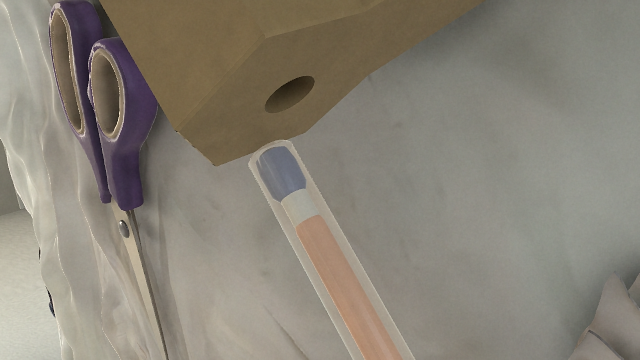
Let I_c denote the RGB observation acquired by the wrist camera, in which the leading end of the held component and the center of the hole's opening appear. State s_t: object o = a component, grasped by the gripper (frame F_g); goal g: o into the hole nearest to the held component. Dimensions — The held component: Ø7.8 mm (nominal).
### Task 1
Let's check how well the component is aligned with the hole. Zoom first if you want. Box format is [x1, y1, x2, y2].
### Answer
[70, 30, 400, 360]
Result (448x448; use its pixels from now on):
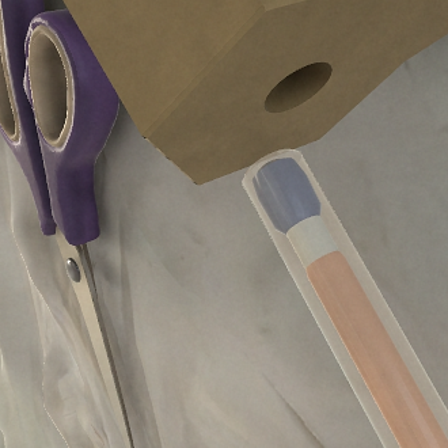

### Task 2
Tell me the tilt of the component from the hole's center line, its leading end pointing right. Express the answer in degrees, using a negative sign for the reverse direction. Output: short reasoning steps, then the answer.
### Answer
Leading end at (269, 164)
30 mm back along its center line: (398, 396)
If it were straight, that would be at (409, 389)
The difference has a component of 13.5 px left
At about 9.36 px/mm, that's 13.5 / 9.36 = 1.4 mm
Its back end leans asin(1.4 / 30) = 3° that way, so its leading end points right
=> 3

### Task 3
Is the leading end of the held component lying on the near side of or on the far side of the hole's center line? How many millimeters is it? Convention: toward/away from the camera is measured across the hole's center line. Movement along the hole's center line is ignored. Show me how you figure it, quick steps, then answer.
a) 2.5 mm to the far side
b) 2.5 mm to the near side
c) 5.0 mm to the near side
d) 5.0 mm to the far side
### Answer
Leading end at (269, 164), hole at (298, 88)
Gap along the axis ≈ 8.2 mm
Pushed straight in, it lands at (234, 109)
Its miss has a component of 16.5 px to the near side
Scale that way ≈ 3.32 px/mm
Offset = 16.5 / 3.32 = 5.0 mm
=> c

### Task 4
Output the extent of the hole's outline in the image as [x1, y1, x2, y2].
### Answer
[264, 61, 332, 113]

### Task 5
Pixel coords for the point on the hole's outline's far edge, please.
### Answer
(305, 101)

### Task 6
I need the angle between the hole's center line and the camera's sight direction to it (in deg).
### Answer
67

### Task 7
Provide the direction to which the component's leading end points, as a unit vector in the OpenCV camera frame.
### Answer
[-0.48, -0.84, 0.26]

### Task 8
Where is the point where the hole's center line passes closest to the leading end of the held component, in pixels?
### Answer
(332, 140)
